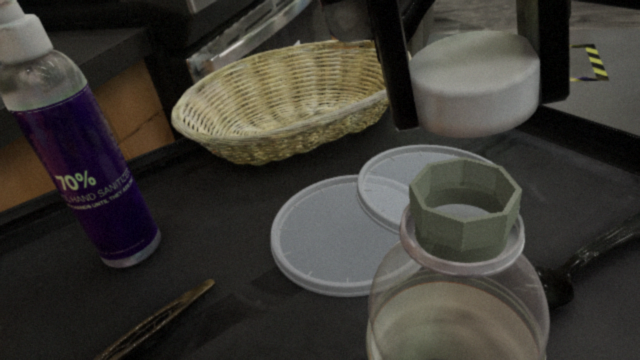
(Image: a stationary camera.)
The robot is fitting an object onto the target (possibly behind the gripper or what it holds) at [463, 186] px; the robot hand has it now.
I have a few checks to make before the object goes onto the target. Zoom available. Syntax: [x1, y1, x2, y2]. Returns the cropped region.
[340, 0, 630, 290]
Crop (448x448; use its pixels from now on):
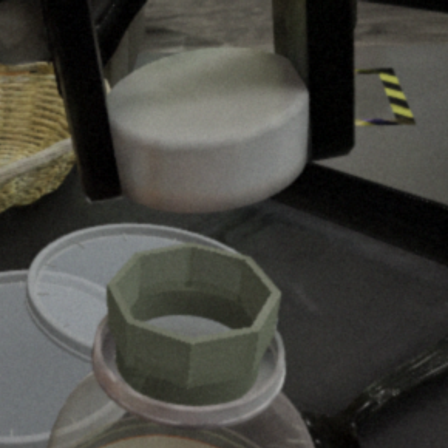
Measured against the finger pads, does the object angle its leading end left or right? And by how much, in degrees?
Left, 1°
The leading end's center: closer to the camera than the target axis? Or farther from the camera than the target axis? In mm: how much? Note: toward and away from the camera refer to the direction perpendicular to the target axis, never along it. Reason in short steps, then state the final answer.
Leading end at x=204, y=158, target at x=191, y=287
Gap along the axis ≈ 15.2 mm
Pushed straight on, it lands at x=198, y=227
Its miss has a component of 60.8 px farther from the camera
Scale that way ≈ 3.07 px/mm
Offset = 60.8 / 3.07 = 19.8 mm
Answer: Farther, 19.8 mm
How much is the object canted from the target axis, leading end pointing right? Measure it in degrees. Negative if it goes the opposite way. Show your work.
Leading end at x=204, y=158
10 mm back along its center line: x=201, y=109
If it were straight, that would be at x=208, y=106
The difference has a component of 6.1 px left
At about 6.0 px/mm, that's 6.1 / 6.0 = 1.0 mm
Its top leans asin(1.0 / 10) = 6° that way, so its leading end points right
Answer: 6
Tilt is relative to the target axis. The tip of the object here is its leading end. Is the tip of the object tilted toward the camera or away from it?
away
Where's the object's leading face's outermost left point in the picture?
x=110, y=164
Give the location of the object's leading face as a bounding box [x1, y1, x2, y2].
[110, 109, 307, 215]
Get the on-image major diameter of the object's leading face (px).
199 px
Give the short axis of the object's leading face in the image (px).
104 px
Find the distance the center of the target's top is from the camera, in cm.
12.5 cm
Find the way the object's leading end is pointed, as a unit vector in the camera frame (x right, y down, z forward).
[0.26, 0.73, 0.63]
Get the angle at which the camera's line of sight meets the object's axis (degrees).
57°
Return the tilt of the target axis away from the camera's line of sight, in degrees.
52°
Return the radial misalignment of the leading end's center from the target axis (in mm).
19.8 mm
